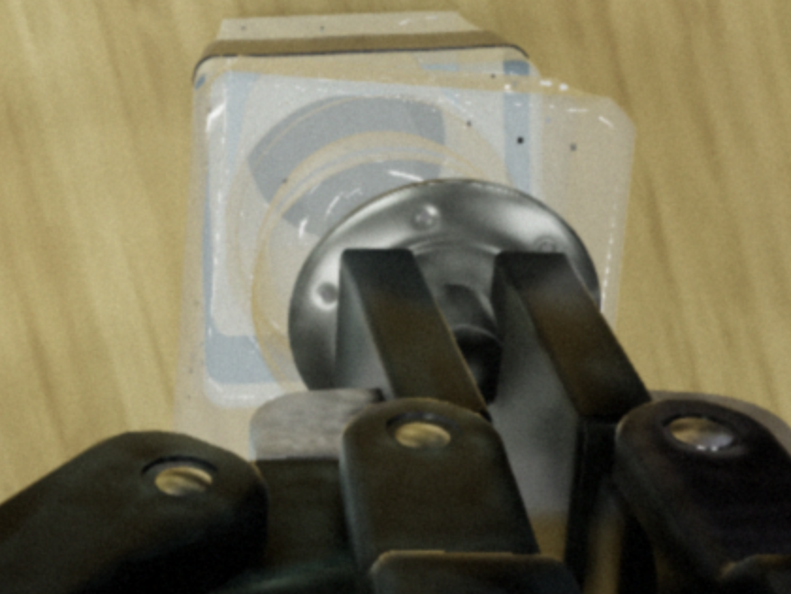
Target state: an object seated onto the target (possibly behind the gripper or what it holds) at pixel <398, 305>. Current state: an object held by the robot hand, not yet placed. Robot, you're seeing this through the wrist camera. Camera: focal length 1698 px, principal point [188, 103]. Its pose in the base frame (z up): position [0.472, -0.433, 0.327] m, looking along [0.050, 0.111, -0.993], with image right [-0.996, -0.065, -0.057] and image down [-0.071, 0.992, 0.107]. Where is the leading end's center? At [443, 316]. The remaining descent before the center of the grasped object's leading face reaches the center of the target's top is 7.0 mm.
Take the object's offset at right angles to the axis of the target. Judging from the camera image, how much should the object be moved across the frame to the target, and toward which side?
4.1 mm toward the left
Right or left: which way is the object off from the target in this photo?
It's off to the right.
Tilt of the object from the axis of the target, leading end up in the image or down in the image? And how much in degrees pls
up, 18°
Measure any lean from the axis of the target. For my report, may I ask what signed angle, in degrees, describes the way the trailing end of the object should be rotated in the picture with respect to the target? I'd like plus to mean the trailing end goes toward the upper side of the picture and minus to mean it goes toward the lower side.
+18°
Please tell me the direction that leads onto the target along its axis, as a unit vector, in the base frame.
[0.00, 0.00, -1.00]
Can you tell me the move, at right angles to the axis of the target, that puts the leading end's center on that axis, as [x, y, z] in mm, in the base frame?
[4.0, 0.7, 0.0]
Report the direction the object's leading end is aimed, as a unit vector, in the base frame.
[0.09, -0.30, -0.95]
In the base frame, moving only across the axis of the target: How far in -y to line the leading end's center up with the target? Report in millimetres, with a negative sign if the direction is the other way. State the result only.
-0.7
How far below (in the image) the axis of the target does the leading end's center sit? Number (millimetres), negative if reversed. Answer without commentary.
-0.5
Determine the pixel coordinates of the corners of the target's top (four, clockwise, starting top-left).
[195, 72], [640, 103], [599, 534], [166, 498]
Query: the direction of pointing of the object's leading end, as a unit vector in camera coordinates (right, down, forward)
[-0.02, -0.41, 0.91]
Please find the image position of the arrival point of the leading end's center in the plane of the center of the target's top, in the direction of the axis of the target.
[437, 301]
